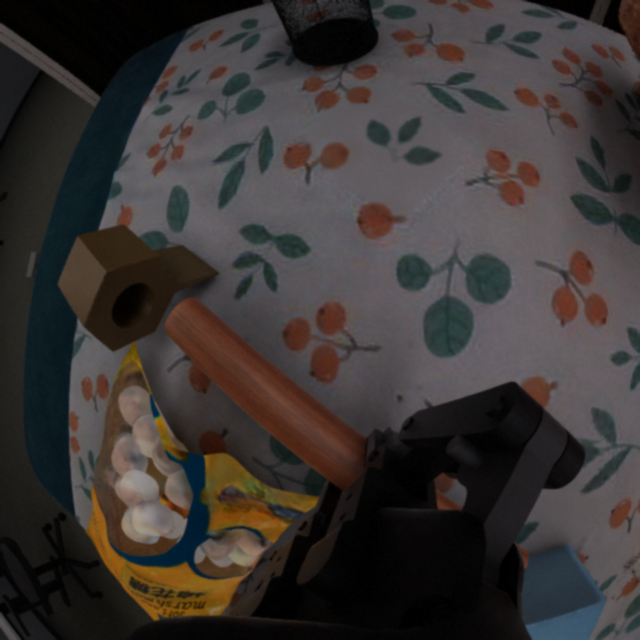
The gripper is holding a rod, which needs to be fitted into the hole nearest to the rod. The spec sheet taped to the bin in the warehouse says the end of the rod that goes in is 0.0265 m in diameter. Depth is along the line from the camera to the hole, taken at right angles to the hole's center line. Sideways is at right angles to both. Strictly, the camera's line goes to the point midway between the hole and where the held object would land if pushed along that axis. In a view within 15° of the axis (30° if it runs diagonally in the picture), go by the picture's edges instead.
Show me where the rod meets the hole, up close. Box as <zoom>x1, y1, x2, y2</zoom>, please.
<zoom>60, 180, 310, 430</zoom>
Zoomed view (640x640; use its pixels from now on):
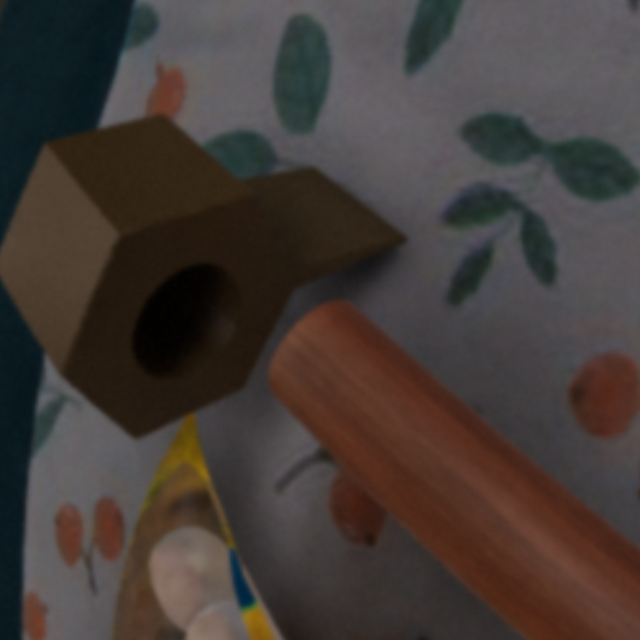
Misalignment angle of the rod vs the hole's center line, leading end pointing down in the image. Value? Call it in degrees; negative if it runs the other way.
-1
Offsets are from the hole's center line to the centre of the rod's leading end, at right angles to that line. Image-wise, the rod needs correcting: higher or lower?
Lower
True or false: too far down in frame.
False
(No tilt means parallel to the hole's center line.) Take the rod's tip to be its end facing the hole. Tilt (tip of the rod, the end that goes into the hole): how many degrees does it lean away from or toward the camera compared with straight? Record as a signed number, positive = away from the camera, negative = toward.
-7°
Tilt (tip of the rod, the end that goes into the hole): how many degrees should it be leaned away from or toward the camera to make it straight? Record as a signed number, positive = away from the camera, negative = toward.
7°
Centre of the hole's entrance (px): (188, 322)
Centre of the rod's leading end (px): (313, 348)
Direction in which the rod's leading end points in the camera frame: [-0.78, -0.61, 0.15]
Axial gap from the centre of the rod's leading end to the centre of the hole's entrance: 0.0346 m
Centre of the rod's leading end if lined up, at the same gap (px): (269, 409)
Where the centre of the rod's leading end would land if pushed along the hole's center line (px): (229, 267)
